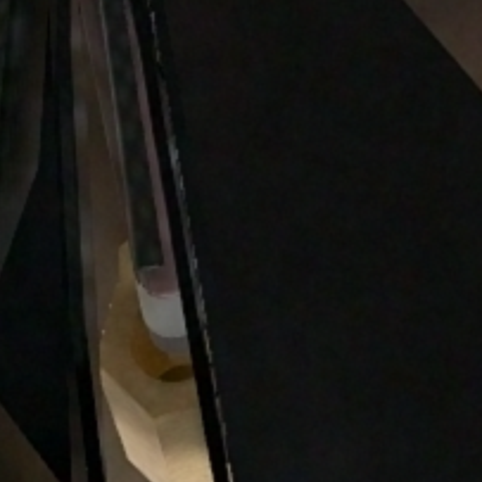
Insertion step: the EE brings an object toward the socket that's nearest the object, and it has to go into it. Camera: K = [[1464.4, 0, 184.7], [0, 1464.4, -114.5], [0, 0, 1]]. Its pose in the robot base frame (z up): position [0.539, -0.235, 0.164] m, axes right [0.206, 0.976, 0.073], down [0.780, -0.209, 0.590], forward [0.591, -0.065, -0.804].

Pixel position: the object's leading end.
[178, 331]

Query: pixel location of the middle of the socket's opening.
[173, 336]

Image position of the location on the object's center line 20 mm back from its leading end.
[163, 245]

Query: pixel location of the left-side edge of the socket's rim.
[128, 346]

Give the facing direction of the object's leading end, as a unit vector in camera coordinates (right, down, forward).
[0.08, 0.69, 0.72]

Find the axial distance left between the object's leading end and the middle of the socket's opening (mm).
2.5

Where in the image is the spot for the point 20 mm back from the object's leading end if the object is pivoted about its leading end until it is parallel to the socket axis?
[166, 271]

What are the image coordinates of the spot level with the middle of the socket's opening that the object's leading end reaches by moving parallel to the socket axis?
[179, 338]

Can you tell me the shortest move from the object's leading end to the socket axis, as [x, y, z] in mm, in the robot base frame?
[-0.2, -0.7, -0.2]

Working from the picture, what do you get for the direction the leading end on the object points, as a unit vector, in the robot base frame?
[0.98, -0.12, -0.16]

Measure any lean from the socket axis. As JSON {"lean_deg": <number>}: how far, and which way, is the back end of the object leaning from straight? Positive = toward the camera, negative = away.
{"lean_deg": -9}

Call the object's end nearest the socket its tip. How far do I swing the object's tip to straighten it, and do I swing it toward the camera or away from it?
9°, away from the camera
